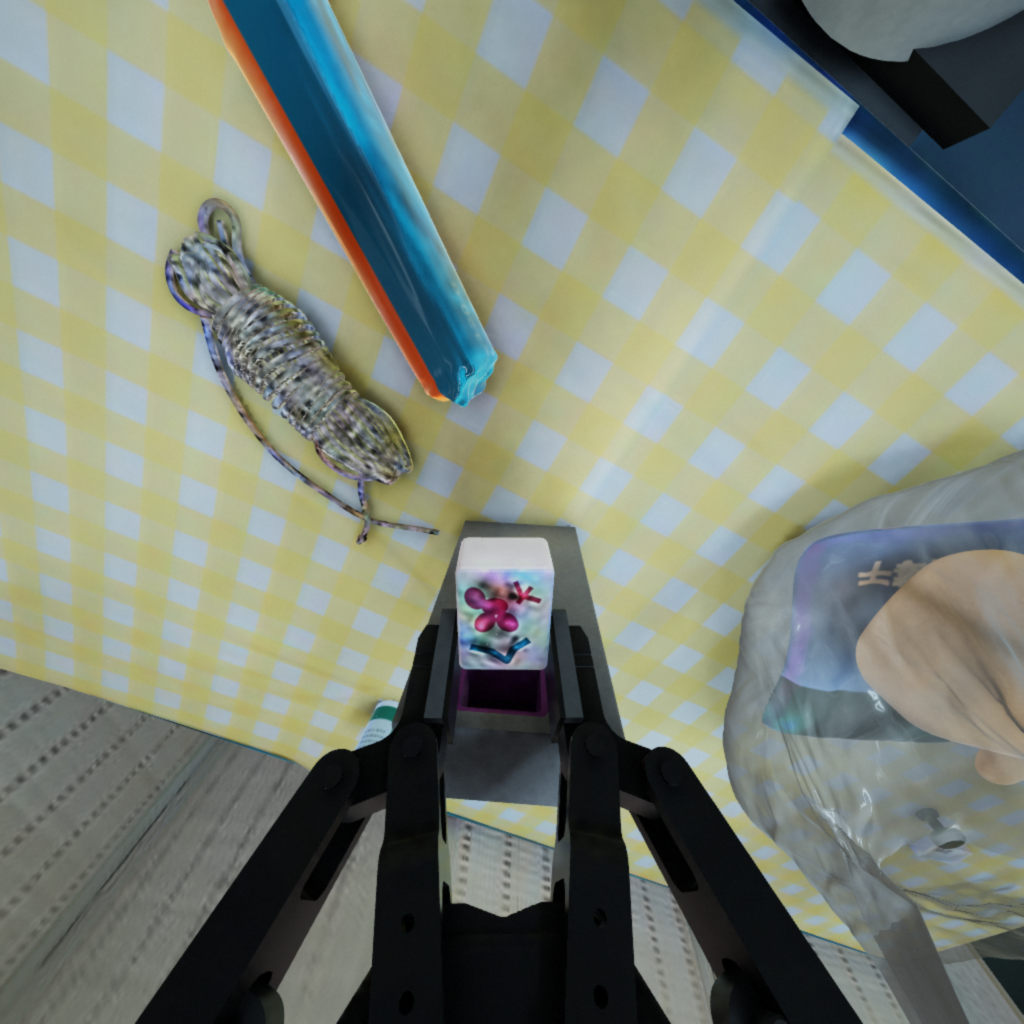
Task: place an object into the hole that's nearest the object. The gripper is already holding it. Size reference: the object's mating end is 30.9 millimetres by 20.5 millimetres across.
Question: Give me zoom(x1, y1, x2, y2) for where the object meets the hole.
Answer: zoom(300, 480, 580, 760)
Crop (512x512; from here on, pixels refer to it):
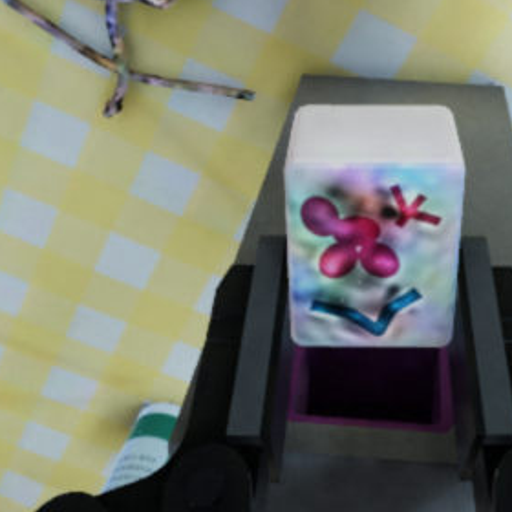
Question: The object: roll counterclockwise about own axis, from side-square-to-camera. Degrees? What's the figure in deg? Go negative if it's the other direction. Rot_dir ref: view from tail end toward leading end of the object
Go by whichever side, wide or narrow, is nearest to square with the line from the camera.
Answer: 2
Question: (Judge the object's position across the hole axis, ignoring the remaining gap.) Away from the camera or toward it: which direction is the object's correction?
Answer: Away from the camera.
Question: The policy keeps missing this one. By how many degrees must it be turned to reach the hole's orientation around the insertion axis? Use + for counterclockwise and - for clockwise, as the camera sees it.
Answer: -4°
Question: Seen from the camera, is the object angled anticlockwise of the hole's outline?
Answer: Yes
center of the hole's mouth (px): x=369, y=375
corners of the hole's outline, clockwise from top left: x=307, y=332, x=439, y=341, x=441, y=425, x=291, y=414
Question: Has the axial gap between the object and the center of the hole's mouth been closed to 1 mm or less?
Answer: no
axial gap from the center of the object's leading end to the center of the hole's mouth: 0.024 m
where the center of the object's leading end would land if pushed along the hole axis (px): x=367, y=389
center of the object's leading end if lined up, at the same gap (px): x=373, y=295
